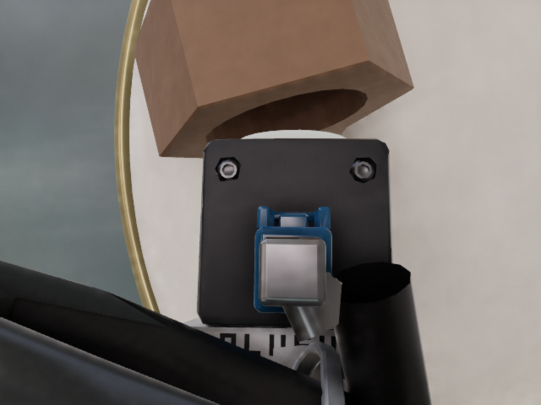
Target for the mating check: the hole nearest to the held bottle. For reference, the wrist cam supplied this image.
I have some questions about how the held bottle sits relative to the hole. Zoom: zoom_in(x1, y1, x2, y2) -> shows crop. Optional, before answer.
zoom_in(130, 0, 440, 310)
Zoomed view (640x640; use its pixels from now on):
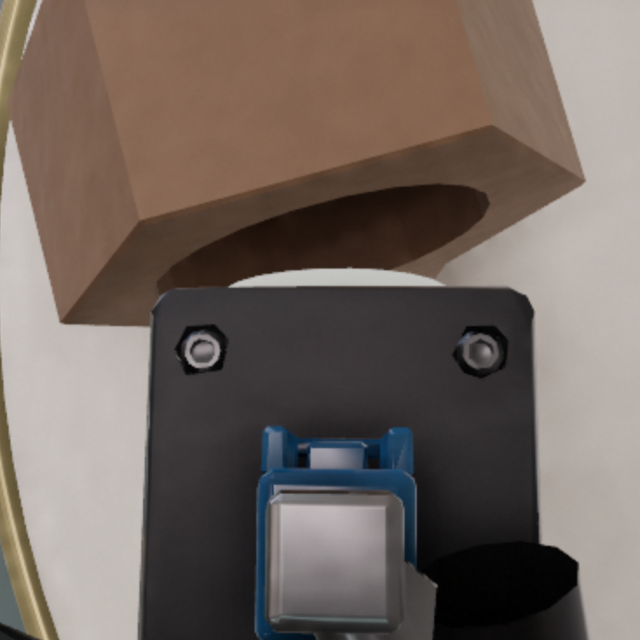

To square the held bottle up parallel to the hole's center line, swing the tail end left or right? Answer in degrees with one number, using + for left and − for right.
-14

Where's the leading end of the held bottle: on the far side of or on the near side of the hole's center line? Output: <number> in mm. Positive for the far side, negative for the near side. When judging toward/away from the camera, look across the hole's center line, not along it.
10.7
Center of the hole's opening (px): (321, 255)
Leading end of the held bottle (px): (334, 295)
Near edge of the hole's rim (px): (307, 205)
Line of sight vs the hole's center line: 76 deg
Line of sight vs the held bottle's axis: 78 deg
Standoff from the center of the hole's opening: 6.1 mm
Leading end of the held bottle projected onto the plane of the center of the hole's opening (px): (327, 267)
